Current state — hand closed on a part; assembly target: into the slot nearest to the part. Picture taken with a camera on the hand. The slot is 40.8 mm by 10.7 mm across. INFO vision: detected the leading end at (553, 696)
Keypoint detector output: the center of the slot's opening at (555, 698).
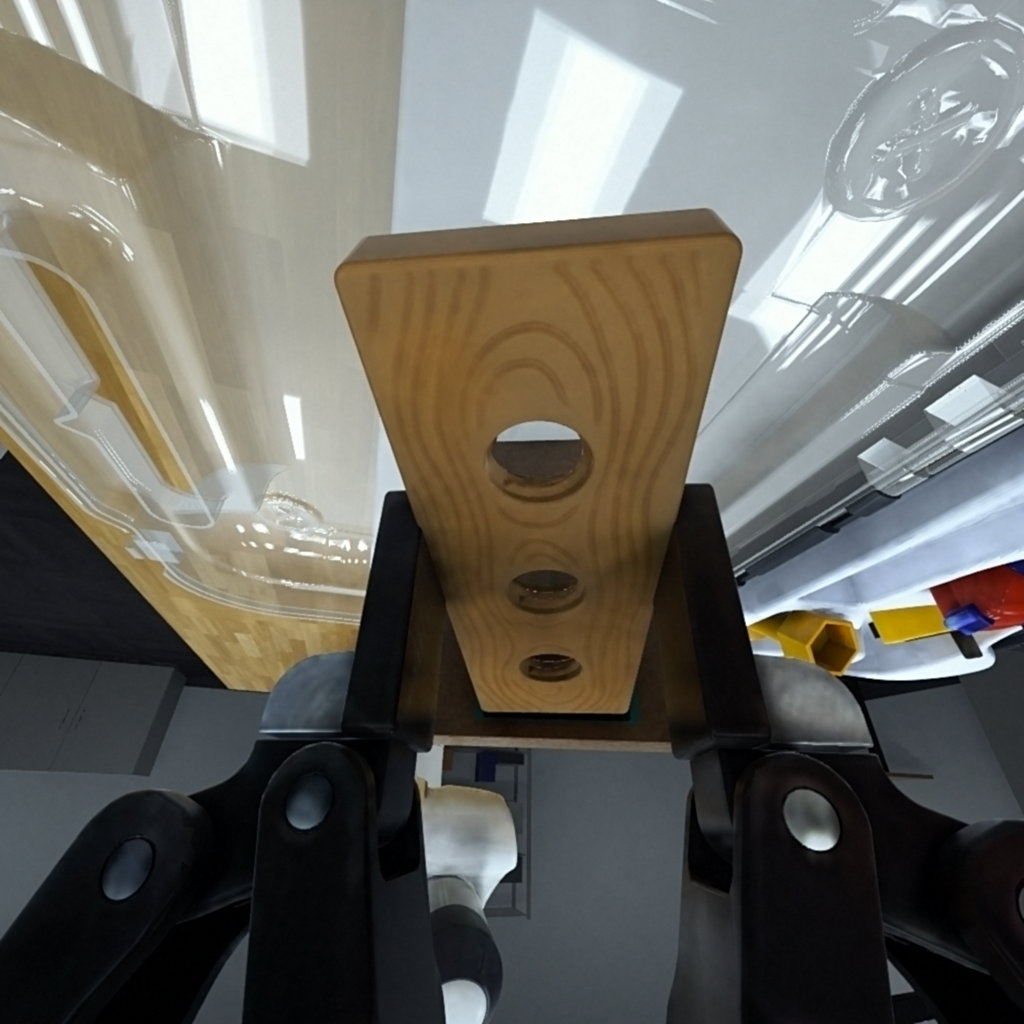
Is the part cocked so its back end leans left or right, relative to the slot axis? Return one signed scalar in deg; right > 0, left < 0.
0
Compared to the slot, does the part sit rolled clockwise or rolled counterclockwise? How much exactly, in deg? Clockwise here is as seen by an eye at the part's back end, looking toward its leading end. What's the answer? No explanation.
1° counterclockwise
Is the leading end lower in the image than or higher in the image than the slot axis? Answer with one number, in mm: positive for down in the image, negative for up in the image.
0
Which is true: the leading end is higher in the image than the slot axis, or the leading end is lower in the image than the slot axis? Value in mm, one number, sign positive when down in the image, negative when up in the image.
0
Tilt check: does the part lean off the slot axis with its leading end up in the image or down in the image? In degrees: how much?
11° down
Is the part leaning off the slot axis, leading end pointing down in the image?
Yes
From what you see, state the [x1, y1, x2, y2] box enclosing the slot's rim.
[482, 677, 631, 721]
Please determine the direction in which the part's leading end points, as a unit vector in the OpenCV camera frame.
[0.09, 0.69, 0.72]
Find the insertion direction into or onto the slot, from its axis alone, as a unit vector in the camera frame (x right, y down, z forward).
[0.08, 0.53, 0.84]
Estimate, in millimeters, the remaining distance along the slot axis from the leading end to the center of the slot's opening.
Can't tell exactly when looking along the axis: roughly 0 to 5 mm. A side view would help.
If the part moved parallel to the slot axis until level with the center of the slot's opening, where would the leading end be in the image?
(553, 697)
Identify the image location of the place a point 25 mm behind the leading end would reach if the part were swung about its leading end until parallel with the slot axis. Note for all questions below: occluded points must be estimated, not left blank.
(552, 674)
